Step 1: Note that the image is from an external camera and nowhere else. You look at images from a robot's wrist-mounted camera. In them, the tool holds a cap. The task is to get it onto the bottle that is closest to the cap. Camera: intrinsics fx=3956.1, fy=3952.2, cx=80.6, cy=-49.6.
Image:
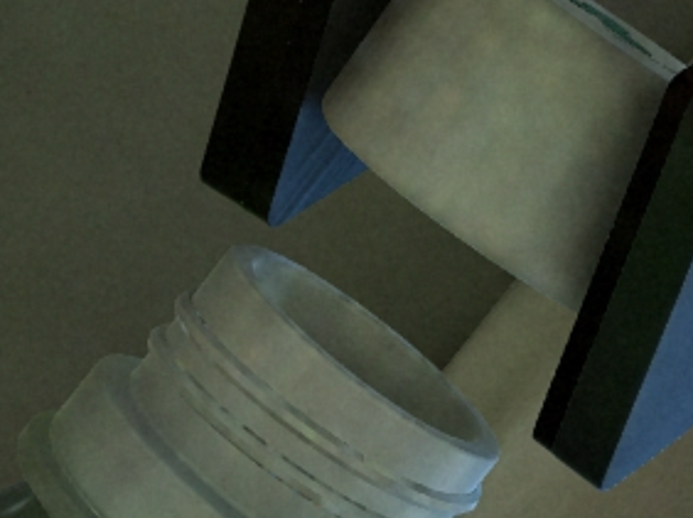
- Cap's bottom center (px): (482, 225)
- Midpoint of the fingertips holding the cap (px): (481, 284)
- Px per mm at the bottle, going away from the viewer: 2.6
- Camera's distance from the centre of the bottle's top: 29.2 cm
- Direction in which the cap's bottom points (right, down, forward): [-0.56, 0.82, 0.13]
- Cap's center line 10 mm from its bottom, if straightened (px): (566, 118)
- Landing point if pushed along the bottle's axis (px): (382, 352)
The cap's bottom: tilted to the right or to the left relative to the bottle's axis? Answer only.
Right
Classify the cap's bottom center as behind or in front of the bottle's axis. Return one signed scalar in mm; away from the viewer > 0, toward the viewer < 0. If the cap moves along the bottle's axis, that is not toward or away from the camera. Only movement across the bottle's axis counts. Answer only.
+2.0
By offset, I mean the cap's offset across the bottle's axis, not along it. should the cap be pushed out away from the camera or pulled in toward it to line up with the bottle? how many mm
pulled in toward the camera, 2.0 mm
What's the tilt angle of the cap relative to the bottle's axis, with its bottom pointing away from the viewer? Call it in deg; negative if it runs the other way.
-1.5
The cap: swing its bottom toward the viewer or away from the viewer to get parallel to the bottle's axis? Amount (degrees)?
1.5° away
